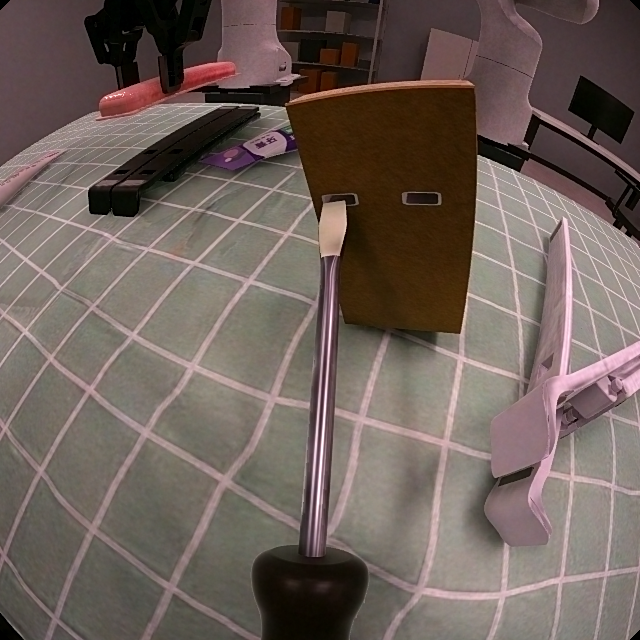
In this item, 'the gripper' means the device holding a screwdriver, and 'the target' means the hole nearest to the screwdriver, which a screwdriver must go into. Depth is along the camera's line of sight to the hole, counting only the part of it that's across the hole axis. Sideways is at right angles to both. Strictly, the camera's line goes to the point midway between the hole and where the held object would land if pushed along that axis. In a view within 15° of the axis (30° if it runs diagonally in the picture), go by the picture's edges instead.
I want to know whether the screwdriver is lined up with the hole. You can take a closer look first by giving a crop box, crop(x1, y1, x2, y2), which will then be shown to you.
crop(280, 170, 390, 280)
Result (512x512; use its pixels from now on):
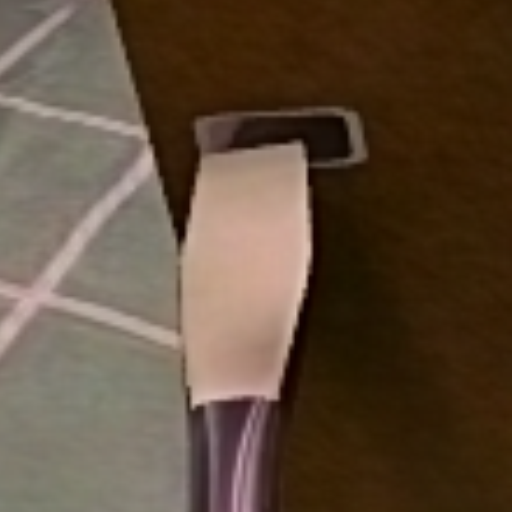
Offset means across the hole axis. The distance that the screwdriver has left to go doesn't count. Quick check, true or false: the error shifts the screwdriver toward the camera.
False
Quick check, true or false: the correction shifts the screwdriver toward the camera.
True
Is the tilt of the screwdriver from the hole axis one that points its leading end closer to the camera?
yes
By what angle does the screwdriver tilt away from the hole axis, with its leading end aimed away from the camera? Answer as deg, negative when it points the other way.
-4
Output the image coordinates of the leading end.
(253, 153)
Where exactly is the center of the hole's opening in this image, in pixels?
(279, 139)
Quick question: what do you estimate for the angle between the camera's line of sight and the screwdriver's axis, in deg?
39
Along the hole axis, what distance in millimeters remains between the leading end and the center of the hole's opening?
2.3 mm
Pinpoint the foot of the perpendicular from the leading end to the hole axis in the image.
(271, 153)
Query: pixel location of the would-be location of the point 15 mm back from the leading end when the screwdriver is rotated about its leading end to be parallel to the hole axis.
(191, 259)
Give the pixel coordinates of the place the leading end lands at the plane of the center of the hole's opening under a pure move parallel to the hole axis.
(262, 139)
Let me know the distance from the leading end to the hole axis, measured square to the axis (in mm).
1.3
